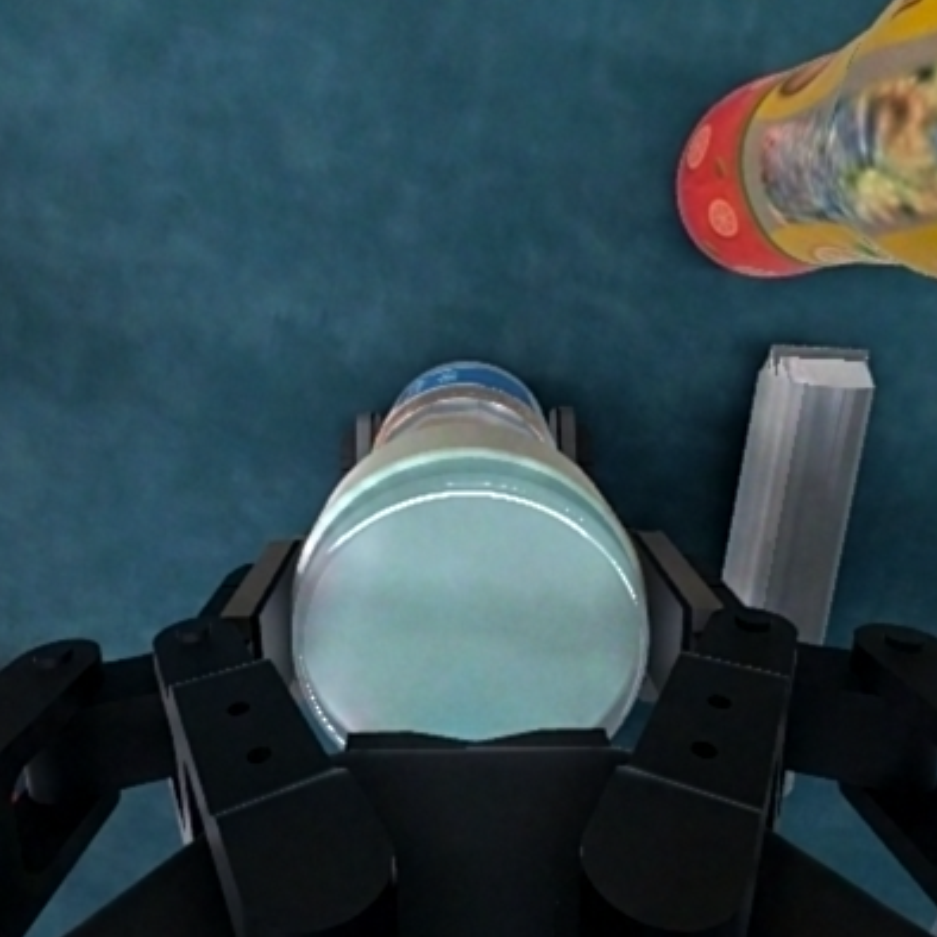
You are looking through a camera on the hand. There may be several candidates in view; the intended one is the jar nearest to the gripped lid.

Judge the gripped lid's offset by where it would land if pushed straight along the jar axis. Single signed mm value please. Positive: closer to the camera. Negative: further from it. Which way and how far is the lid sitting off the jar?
6.3
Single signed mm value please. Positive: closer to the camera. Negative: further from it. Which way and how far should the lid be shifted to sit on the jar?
-6.3
